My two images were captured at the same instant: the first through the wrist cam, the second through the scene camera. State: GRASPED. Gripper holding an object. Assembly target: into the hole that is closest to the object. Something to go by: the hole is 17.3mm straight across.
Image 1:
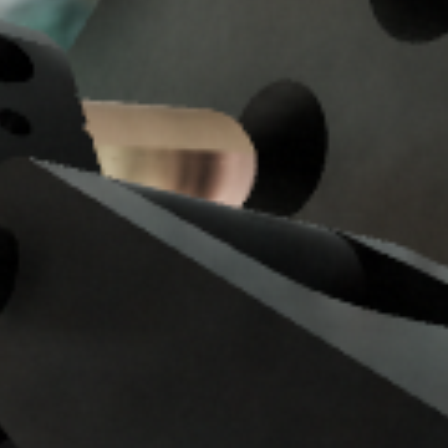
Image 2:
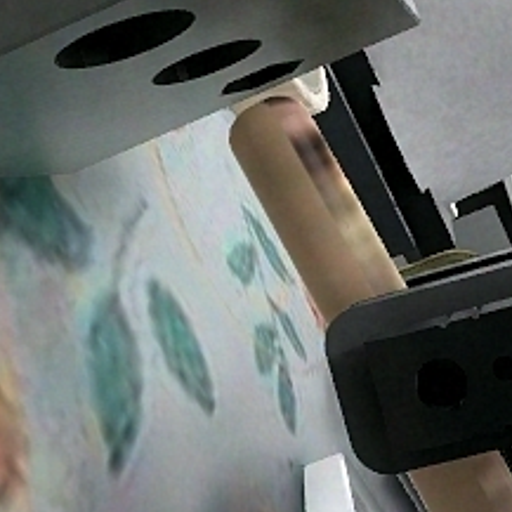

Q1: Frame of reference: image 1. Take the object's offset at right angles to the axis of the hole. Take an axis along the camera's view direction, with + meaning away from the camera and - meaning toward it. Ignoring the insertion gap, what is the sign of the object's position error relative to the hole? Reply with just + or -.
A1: -
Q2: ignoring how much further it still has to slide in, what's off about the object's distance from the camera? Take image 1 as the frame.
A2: it's too close
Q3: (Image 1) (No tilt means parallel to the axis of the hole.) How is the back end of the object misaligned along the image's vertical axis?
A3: Tilted down
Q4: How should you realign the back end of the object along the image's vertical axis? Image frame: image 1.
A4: Tilt it up
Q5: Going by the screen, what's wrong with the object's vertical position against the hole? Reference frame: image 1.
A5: It's low
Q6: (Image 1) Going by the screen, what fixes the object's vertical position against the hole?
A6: Bring it higher
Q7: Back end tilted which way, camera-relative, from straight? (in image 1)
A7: Toward the camera.
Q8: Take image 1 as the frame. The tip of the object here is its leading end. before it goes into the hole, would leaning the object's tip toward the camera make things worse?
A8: no
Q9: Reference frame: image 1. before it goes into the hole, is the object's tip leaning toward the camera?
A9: no
